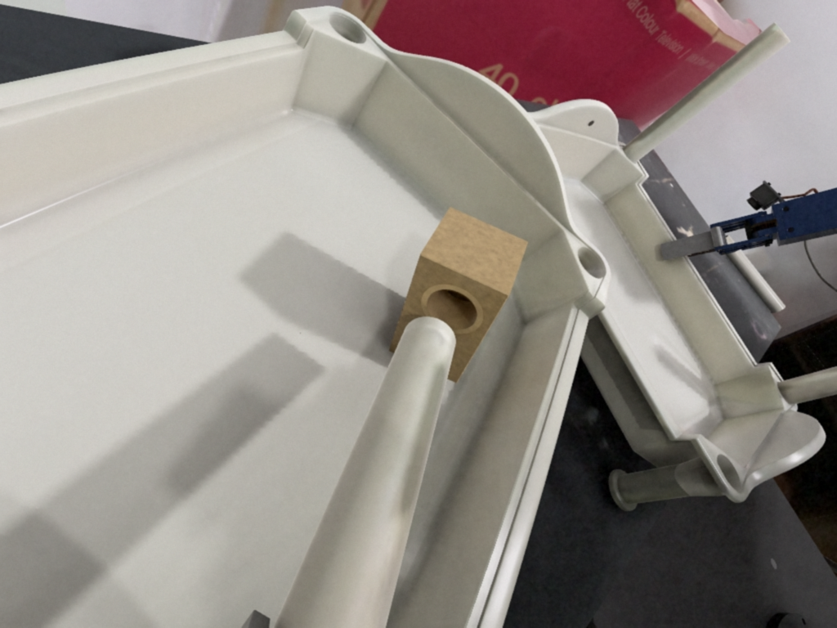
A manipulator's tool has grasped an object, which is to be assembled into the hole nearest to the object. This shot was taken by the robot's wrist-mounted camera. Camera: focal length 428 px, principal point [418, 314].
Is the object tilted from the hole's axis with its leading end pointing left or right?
Left
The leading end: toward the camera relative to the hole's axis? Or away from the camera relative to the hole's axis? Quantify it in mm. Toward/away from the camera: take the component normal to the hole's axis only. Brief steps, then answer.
Leading end at [429, 338], hole at [451, 310]
Gap along the axis ≈ 18.9 mm
Pushed straight in, it lands at [441, 313]
Its miss has a component of 7.6 px away from the camera
Scale that way ≈ 1.32 px/mm
Offset = 7.6 / 1.32 = 5.8 mm
So: 5.8 mm away
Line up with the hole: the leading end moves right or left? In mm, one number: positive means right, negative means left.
3.6
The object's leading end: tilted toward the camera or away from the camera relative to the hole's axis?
Away
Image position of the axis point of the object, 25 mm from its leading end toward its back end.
[418, 370]
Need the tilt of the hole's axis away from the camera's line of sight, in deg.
46
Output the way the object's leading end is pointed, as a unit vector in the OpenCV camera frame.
[0.21, -0.51, 0.83]
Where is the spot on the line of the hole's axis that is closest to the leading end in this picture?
[439, 335]
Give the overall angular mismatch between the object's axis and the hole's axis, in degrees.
15
